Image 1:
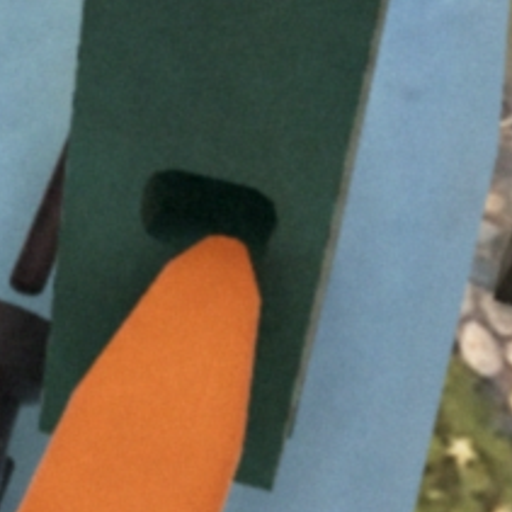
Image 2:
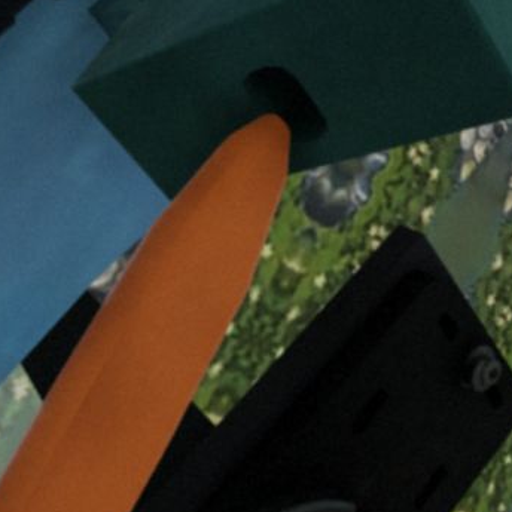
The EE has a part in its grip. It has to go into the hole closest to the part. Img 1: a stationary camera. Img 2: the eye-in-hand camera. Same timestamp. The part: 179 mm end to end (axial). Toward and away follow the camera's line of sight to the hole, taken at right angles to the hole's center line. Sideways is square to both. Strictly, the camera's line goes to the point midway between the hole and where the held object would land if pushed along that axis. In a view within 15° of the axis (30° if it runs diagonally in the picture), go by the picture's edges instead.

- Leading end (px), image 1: [225, 253]
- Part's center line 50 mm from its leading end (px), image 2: [122, 393]
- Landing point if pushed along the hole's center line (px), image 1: [226, 251]
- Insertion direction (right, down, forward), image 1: [0.15, -0.41, 0.90]
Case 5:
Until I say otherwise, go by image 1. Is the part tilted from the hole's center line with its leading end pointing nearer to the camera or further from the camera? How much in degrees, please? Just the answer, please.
Nearer, 5°
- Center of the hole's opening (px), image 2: [285, 106]
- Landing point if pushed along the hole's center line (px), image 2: [275, 123]
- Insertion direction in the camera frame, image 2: [0.32, -0.62, 0.72]
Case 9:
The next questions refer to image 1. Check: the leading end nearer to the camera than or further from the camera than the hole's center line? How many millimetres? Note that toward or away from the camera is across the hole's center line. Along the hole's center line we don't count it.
Further, 3 mm
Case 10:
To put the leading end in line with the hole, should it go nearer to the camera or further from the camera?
Nearer
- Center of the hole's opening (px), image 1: [208, 216]
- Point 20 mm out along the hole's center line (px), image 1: [161, 312]
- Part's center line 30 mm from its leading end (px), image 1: [151, 439]
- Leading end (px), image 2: [274, 126]
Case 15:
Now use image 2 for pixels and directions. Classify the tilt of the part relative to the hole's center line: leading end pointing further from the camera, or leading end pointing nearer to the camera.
Nearer
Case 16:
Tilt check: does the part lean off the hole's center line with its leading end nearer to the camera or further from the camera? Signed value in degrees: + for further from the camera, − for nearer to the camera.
-5
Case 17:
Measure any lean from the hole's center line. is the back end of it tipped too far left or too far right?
left
